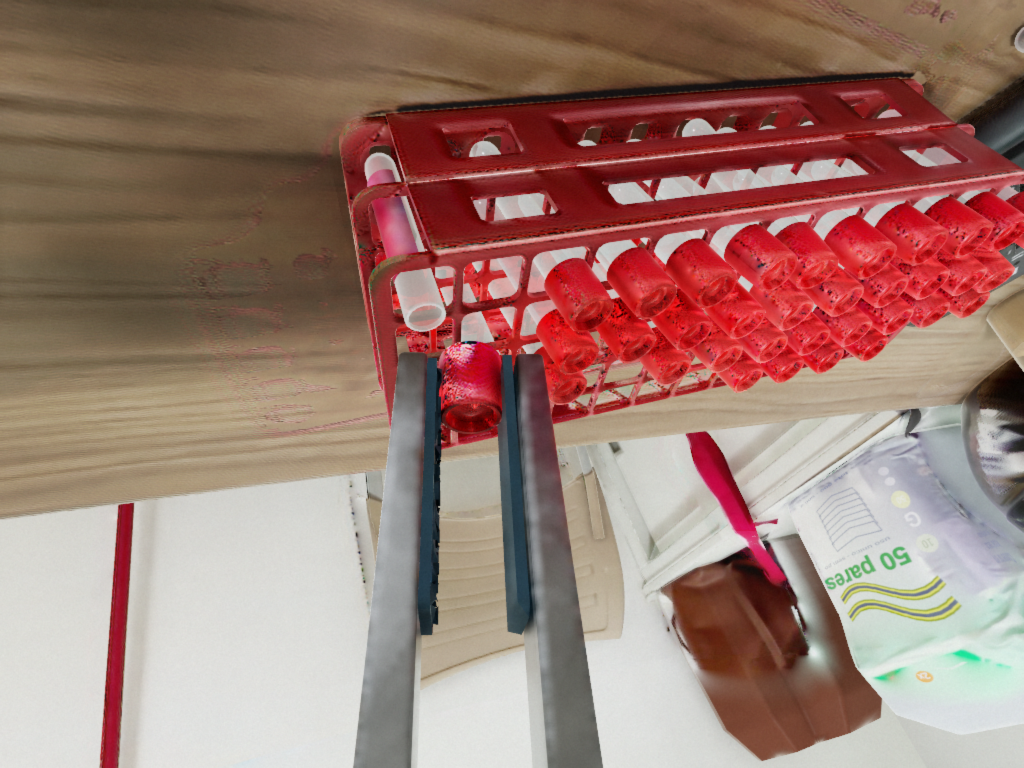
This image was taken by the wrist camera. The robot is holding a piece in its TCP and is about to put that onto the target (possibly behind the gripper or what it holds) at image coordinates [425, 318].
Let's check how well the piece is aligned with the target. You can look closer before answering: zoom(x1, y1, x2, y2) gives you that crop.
zoom(310, 180, 610, 480)
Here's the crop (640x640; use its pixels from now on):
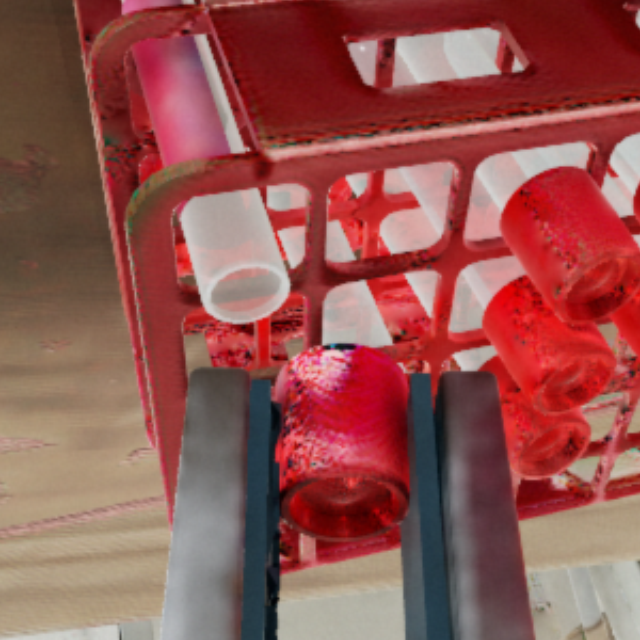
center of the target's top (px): (247, 294)
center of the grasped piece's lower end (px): (342, 384)
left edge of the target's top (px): (203, 307)
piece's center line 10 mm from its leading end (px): (343, 458)
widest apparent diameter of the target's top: 91 px
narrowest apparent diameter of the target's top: 60 px
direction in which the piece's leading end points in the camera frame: [-0.06, -0.80, 0.60]
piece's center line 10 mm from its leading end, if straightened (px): (366, 457)
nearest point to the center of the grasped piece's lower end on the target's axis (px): (293, 446)
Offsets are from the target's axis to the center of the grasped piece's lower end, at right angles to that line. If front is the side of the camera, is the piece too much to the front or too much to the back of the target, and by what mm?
Too much to the front, 9 mm.
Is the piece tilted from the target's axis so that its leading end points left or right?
right
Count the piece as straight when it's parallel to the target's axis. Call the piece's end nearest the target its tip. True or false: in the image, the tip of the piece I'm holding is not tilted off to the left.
True
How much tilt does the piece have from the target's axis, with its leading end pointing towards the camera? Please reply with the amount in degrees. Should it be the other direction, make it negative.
-4
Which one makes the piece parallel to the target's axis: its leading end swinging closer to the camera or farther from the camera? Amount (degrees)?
4° closer
